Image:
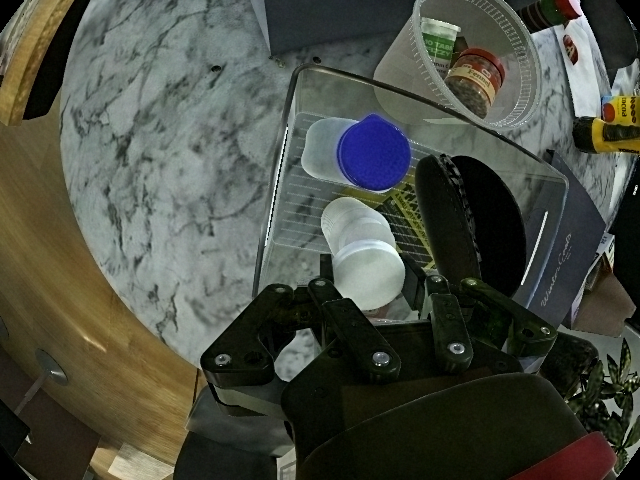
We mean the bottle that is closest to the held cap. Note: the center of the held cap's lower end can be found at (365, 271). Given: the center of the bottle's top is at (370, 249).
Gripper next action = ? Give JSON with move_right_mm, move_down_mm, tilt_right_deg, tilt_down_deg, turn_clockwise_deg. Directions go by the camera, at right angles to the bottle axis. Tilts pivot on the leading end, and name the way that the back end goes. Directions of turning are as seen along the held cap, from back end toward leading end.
{"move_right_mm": 11.1, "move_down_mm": -4.4, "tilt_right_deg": 5, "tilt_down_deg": -9, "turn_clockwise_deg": 0}
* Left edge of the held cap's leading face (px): (328, 271)
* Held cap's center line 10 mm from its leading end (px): (368, 281)
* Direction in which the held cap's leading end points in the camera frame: [-0.01, -0.45, 0.89]
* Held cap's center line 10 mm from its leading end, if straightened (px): (370, 278)
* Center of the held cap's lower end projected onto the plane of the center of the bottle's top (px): (355, 255)
